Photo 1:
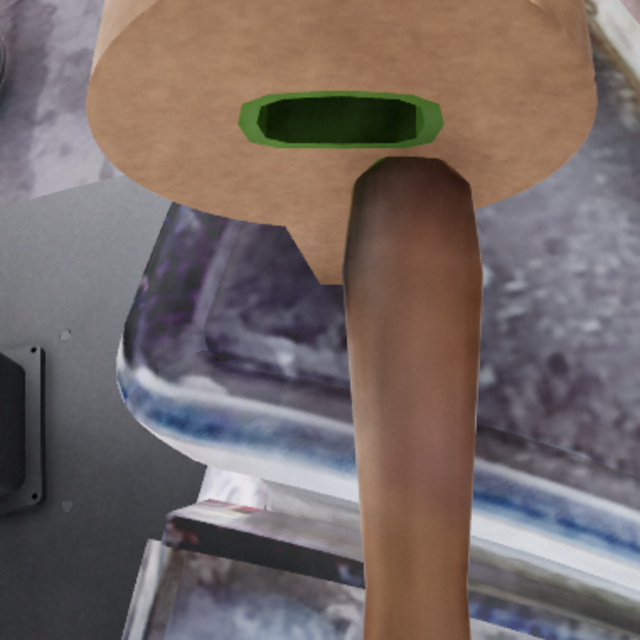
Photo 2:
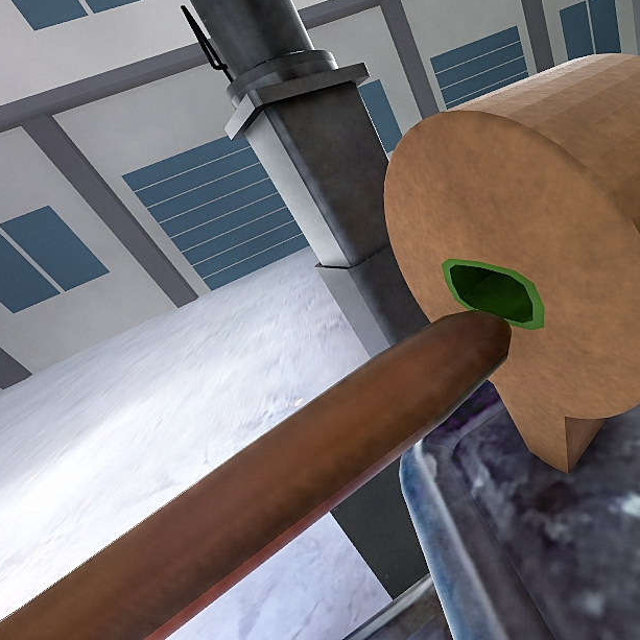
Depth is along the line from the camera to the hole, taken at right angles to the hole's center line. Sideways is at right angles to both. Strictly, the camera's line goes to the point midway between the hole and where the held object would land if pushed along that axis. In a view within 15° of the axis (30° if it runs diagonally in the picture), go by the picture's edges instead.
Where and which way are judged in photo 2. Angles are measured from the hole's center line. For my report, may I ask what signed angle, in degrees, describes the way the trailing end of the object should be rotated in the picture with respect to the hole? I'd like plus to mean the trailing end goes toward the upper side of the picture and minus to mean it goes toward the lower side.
-4°
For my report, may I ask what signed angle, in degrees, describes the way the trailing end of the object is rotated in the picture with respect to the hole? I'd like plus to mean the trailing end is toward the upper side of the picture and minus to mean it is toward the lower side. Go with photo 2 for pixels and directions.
+4°
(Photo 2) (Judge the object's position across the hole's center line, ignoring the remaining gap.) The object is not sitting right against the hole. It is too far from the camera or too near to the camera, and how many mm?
Too near to the camera, by 9 mm.
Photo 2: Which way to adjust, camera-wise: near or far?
Far.
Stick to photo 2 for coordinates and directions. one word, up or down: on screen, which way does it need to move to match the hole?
up
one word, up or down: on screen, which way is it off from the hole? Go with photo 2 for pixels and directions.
down
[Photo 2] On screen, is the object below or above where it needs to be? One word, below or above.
below
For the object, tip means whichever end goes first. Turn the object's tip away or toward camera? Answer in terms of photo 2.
toward
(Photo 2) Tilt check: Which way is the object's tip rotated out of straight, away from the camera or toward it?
The tip is rotated 3° away from the camera.
